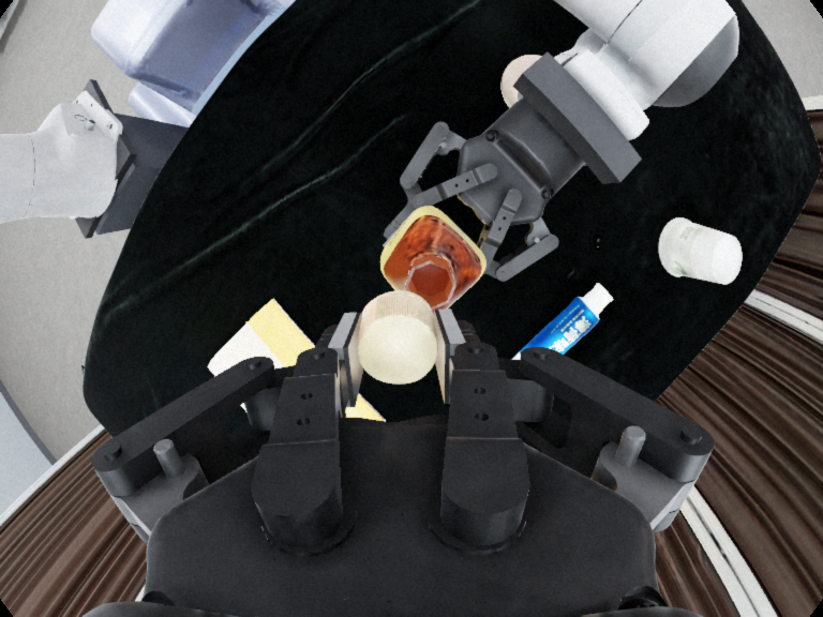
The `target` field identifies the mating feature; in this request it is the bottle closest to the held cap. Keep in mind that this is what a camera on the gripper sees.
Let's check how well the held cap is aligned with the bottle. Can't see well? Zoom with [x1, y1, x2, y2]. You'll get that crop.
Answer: [290, 210, 470, 390]
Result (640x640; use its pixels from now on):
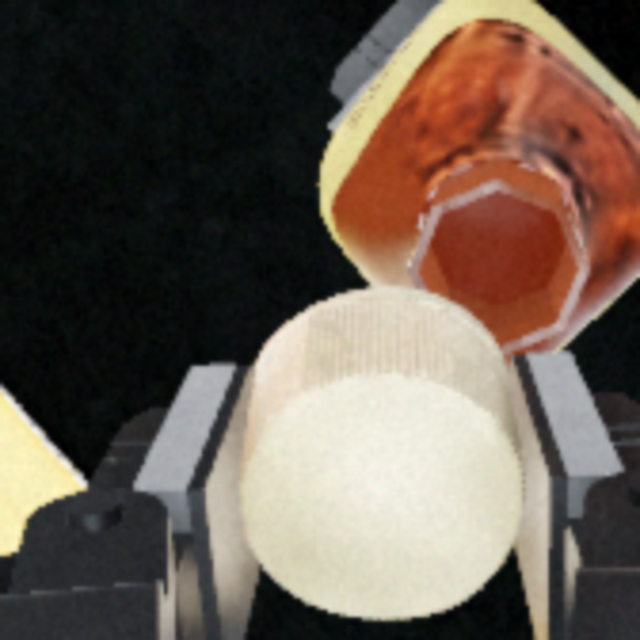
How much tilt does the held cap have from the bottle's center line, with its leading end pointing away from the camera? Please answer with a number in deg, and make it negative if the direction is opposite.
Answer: -4
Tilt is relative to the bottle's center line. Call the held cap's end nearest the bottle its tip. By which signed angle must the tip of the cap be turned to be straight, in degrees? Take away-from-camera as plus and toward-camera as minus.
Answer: +4°
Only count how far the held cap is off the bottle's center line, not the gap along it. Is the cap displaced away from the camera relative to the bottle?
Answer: Yes
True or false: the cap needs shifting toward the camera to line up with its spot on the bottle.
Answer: True
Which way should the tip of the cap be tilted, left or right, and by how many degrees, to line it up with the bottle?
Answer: Right, 6 degrees
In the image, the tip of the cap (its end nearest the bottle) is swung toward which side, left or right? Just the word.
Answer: left
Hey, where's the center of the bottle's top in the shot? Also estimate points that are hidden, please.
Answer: [498, 269]
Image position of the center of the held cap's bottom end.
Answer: [381, 401]
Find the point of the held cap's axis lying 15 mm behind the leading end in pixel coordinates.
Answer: [380, 458]
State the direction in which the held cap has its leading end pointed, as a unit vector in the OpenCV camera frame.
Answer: [-0.03, -0.38, 0.93]
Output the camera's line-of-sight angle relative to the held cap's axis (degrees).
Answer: 25
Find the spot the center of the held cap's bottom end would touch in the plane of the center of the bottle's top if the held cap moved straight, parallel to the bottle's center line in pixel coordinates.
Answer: [397, 345]
